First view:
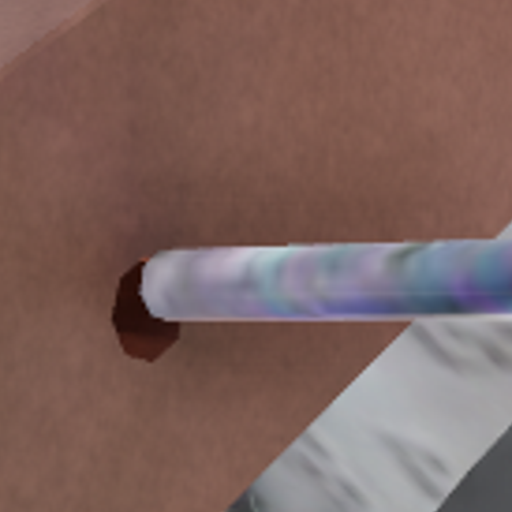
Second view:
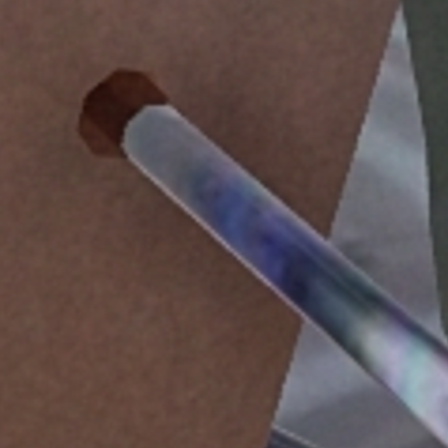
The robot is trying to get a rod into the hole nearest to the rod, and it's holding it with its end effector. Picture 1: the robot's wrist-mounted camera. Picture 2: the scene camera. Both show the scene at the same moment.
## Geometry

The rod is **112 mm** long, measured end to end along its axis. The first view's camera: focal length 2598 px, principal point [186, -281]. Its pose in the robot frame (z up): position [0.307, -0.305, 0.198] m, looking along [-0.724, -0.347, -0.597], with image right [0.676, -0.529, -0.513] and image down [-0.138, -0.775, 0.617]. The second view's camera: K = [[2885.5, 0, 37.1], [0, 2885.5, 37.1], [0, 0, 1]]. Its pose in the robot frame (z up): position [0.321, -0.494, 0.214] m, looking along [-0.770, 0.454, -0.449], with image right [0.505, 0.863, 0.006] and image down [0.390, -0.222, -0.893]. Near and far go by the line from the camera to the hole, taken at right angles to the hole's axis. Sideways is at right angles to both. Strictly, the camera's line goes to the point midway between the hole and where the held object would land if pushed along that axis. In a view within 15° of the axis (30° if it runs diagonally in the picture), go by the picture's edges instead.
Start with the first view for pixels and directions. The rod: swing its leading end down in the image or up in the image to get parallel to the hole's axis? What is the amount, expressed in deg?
Up, 5°

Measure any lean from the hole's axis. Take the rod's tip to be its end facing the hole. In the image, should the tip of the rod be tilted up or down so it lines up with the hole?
up

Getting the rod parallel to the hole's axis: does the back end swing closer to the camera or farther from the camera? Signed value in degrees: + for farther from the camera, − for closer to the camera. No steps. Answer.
2

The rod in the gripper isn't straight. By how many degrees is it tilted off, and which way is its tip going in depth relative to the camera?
2°, tip away from the camera
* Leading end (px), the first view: [165, 285]
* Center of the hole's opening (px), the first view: [149, 309]
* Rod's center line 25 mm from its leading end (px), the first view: [449, 280]
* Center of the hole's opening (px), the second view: [122, 113]
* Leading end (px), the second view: [150, 133]
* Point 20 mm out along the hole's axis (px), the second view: [260, 246]
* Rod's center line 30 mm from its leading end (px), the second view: [401, 355]
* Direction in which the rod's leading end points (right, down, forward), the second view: [-0.50, -0.44, 0.75]
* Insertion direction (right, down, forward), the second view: [-0.42, -0.41, 0.81]
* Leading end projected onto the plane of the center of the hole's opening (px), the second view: [140, 123]
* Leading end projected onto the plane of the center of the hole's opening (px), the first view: [147, 283]

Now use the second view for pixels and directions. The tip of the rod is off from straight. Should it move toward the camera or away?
away

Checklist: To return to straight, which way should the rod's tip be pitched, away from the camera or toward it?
The tip should be pitched 5° away from the camera.

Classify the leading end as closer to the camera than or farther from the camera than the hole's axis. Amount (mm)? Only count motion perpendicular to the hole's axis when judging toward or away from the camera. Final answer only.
Farther, 1.7 mm

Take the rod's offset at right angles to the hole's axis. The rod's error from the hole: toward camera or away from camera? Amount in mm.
Away from camera, 1.7 mm.
